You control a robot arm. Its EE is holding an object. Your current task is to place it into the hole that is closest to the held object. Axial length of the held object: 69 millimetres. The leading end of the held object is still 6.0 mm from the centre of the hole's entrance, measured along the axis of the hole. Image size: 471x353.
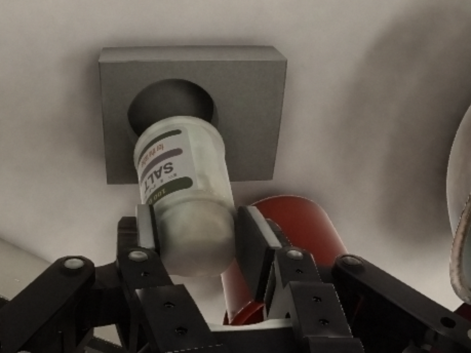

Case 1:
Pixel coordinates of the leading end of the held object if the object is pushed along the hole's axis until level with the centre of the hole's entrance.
(178, 147)

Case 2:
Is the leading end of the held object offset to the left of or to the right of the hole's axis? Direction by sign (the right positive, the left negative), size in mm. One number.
+1

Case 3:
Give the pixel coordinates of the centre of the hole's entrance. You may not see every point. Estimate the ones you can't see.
(172, 122)

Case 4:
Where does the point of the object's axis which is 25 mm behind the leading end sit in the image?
(185, 187)

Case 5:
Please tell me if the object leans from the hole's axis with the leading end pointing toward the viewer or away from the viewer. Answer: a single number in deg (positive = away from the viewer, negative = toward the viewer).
-8

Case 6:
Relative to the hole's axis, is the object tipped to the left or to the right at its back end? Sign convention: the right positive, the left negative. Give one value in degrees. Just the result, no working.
+1

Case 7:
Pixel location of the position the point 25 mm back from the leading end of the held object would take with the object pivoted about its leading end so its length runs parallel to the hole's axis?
(183, 181)

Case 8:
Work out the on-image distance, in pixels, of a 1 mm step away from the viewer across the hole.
1.9

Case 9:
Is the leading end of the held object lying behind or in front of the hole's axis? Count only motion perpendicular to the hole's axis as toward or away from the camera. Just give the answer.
Behind

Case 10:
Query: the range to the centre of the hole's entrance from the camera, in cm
20.7 cm

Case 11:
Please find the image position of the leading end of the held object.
(179, 153)
